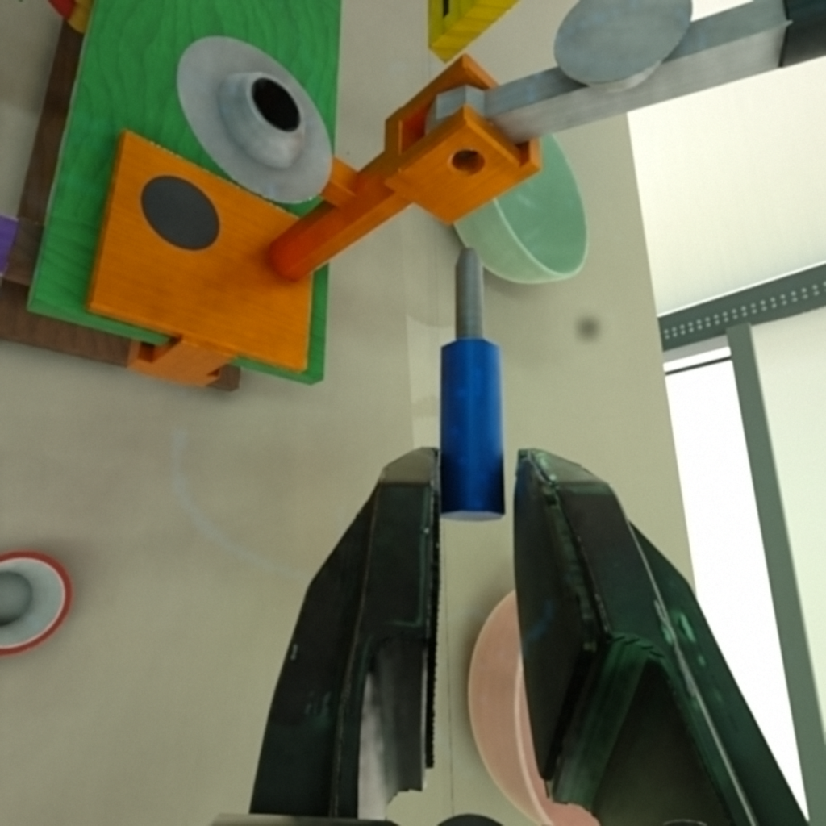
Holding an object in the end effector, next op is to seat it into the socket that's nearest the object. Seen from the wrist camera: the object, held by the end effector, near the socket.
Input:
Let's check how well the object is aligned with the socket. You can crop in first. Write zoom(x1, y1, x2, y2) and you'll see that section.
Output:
zoom(290, 130, 590, 430)
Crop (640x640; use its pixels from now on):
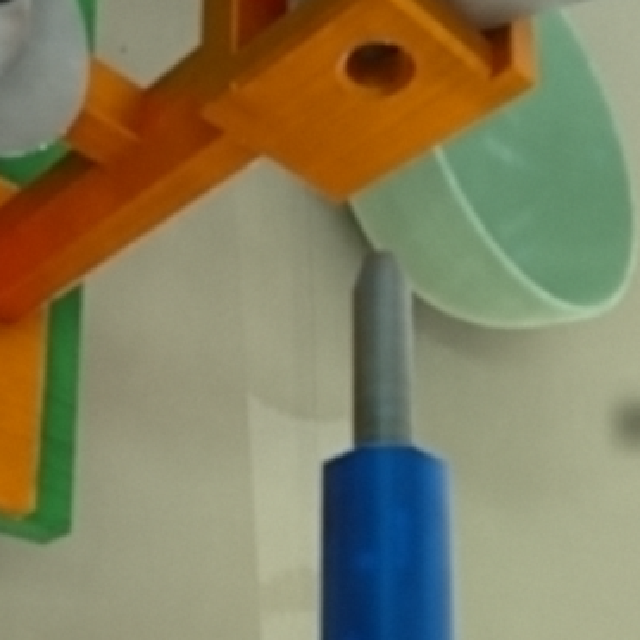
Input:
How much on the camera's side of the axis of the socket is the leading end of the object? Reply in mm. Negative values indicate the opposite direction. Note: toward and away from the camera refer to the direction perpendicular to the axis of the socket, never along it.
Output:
-5.3
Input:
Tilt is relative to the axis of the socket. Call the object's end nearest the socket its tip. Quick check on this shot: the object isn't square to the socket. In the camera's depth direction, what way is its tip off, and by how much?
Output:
Away from the camera, 4.0°
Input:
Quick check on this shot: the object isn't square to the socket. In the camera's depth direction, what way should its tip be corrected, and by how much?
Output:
Toward the camera, 4.0°
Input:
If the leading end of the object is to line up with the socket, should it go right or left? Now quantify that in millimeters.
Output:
Left, 0.2 mm
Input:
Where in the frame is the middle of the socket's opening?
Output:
(376, 70)
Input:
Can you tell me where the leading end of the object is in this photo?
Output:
(380, 259)
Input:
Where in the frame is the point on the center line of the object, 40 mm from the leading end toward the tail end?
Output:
(384, 625)
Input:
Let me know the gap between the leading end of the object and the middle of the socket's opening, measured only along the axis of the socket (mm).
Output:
18.8 mm
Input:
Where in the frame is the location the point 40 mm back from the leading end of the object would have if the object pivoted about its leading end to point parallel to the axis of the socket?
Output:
(386, 633)
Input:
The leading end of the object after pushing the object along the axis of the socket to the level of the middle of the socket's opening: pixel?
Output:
(378, 105)
